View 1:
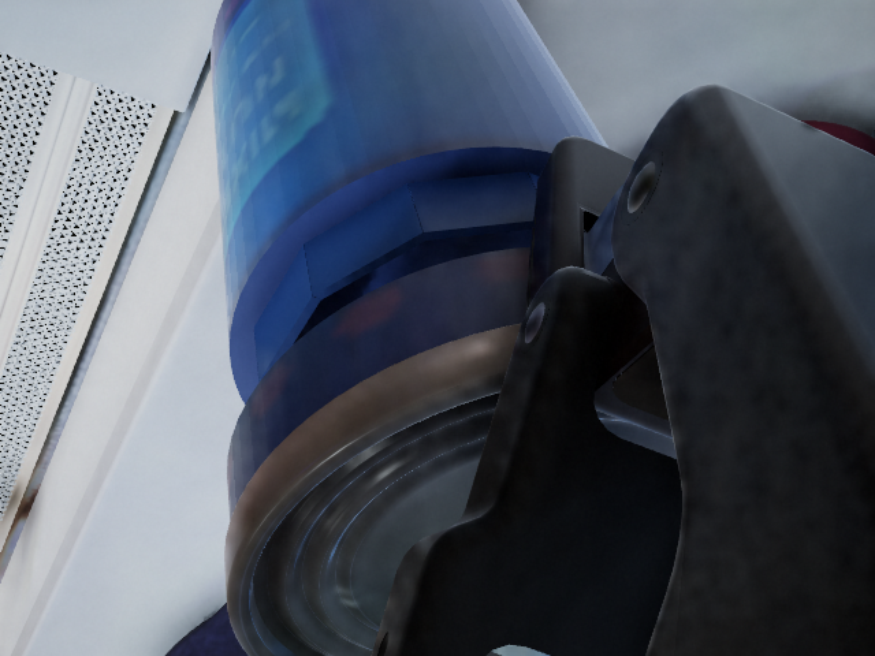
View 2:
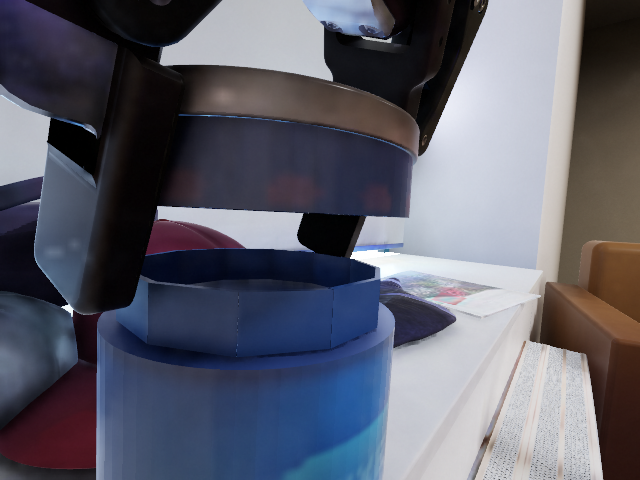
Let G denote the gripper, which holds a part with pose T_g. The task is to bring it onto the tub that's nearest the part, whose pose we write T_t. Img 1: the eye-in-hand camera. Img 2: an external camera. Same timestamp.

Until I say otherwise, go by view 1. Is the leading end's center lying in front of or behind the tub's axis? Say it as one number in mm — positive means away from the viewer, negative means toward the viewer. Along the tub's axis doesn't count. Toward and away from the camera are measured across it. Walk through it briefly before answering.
View 1: leading end at (490, 451), tub at (473, 394)
View 2: leading end at (263, 211), tub at (262, 261)
Let g be the gap along the axis, d the offset away from view 1's camera, and s the offset to the right in view 1
s ≈ -0.2 mm
In view 1 it looks 8.5 mm out along the axis: 0.76 g + 0.65 d = 8.5
In view 2 it looks 13.1 mm out along the axis: 0.99 g + 0.15 d + 0.01 s = 13.1
Solving: g = 13.7 mm, d = -2.9 mm
Final answer: -2.9
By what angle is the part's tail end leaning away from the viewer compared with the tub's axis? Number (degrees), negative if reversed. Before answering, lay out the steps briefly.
Leading end at (490, 451)
10 mm back along its center line: (509, 508)
If it were straight, that would be at (509, 508)
The difference has a component of 0.2 px toward the viewer
At about 4.13 px/mm, that's 0.2 / 4.13 = 0.0 mm
Its tail end leans asin(0.0 / 10) = 0° that way
Final answer: 0
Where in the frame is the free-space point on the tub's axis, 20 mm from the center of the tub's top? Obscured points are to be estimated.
(507, 498)
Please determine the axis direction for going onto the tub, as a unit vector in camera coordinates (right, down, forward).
[-0.21, -0.68, 0.71]
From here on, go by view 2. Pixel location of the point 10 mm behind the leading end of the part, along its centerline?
(264, 172)
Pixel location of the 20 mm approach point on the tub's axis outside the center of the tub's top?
(264, 187)
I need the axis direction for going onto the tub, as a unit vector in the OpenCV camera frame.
[-0.05, 1.00, 0.08]
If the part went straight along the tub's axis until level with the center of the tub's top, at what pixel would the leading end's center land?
(261, 263)
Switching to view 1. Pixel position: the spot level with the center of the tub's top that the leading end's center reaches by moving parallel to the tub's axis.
(467, 382)
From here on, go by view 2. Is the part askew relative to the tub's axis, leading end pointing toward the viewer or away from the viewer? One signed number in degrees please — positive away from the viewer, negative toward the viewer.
0
